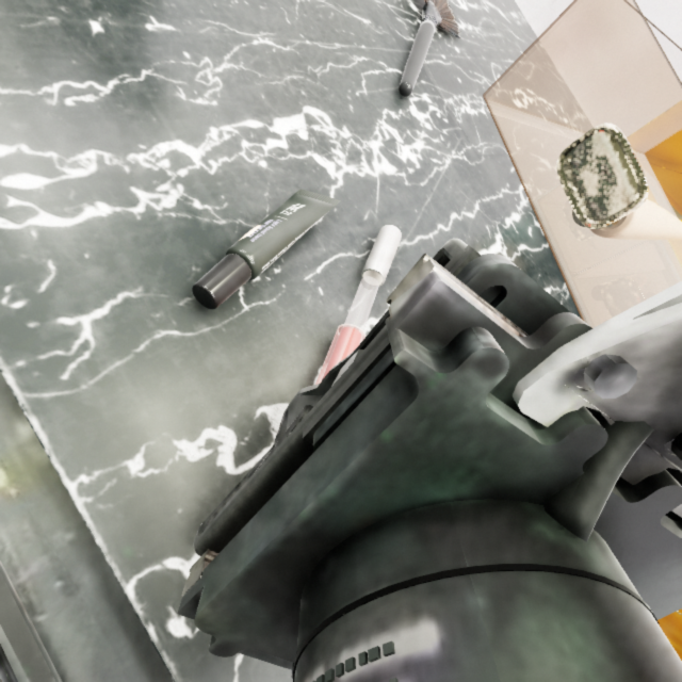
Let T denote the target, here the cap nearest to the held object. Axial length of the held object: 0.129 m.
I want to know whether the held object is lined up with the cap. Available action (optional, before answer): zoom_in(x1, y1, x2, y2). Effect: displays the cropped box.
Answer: zoom_in(320, 230, 430, 340)
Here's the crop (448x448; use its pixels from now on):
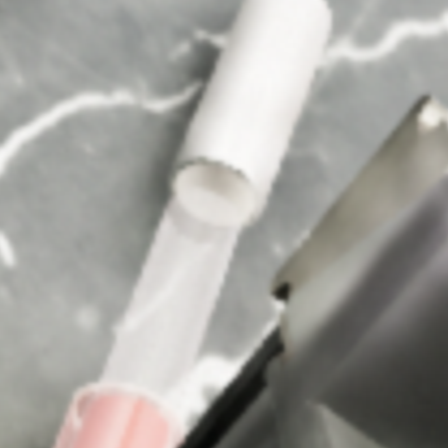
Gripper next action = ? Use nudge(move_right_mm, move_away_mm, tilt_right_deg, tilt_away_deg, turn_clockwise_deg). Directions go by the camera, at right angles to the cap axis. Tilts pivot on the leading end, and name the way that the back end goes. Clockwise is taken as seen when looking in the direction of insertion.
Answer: nudge(0.3, 2.5, -1, 3, 0)
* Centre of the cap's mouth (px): (214, 195)
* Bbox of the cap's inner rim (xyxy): [174, 163, 255, 225]
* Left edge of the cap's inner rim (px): (175, 178)
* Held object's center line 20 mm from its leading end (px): (164, 323)
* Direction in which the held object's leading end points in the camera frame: [0.30, -0.77, 0.57]
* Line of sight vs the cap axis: 48°
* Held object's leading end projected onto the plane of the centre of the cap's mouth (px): (217, 183)
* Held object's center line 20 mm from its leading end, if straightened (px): (159, 326)
